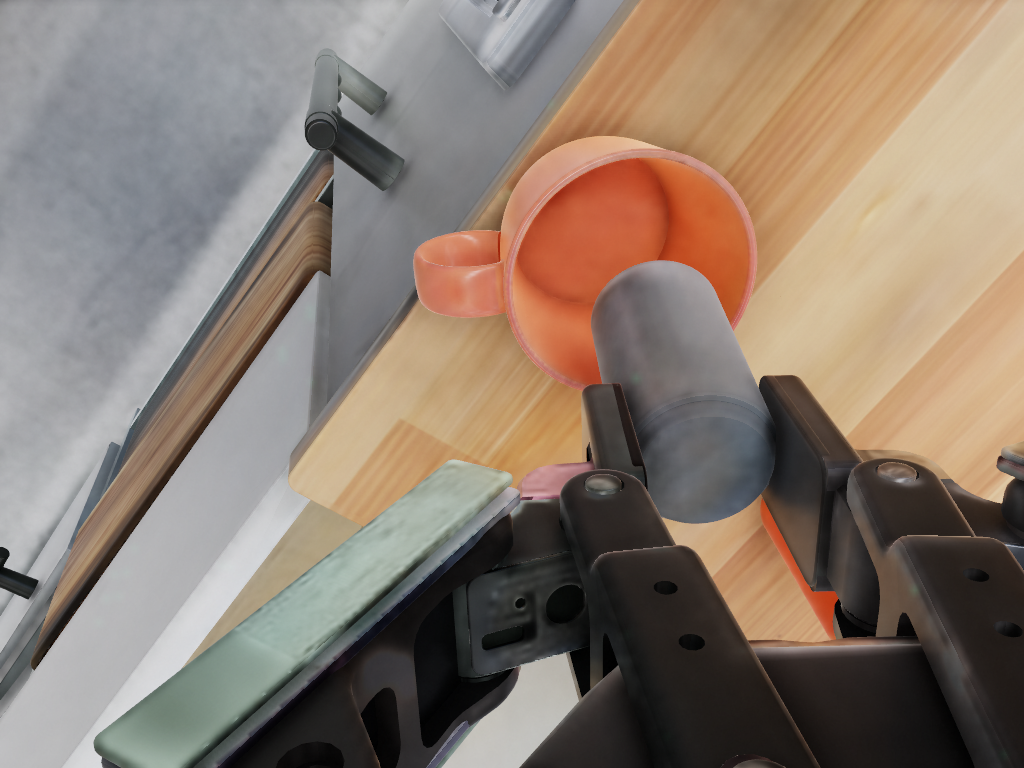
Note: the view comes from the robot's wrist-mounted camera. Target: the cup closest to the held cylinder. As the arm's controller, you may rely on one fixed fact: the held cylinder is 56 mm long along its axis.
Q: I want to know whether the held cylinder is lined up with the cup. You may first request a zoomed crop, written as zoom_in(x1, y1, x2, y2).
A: zoom_in(380, 100, 920, 640)
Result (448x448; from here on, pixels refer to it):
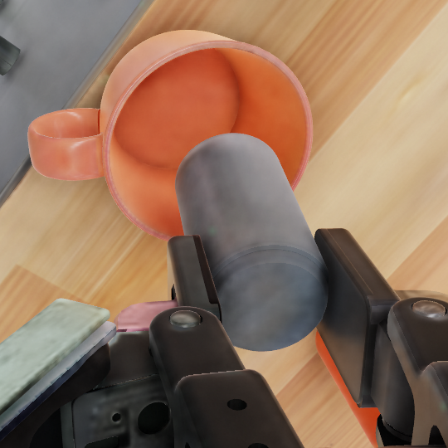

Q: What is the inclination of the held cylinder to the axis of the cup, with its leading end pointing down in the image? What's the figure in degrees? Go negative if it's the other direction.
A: -5.1

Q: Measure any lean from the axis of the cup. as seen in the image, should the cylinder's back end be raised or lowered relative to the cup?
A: it should be raised.

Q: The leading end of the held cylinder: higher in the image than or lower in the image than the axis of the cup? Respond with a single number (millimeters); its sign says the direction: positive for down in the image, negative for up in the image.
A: +6.1

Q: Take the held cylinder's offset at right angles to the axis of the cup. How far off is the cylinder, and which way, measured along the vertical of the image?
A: 6.1 mm toward the bottom

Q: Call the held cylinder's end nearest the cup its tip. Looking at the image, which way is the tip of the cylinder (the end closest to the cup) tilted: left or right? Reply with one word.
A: right

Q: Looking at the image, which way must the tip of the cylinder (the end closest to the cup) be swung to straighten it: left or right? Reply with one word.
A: left

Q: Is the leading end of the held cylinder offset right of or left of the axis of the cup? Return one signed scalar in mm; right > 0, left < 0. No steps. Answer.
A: +3.0

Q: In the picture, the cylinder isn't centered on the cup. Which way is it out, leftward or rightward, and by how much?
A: Rightward, 3.0 mm
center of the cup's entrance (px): [210, 149]
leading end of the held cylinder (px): [227, 180]
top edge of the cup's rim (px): [216, 47]
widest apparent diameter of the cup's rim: 206 px
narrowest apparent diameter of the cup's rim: 181 px
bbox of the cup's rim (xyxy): [110, 49, 306, 239]
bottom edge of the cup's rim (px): [204, 240]
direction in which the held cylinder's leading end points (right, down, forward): [-0.02, -0.53, 0.84]
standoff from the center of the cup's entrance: 7.4 mm
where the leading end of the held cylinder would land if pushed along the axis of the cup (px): [219, 170]
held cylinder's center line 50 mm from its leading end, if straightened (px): [300, 274]
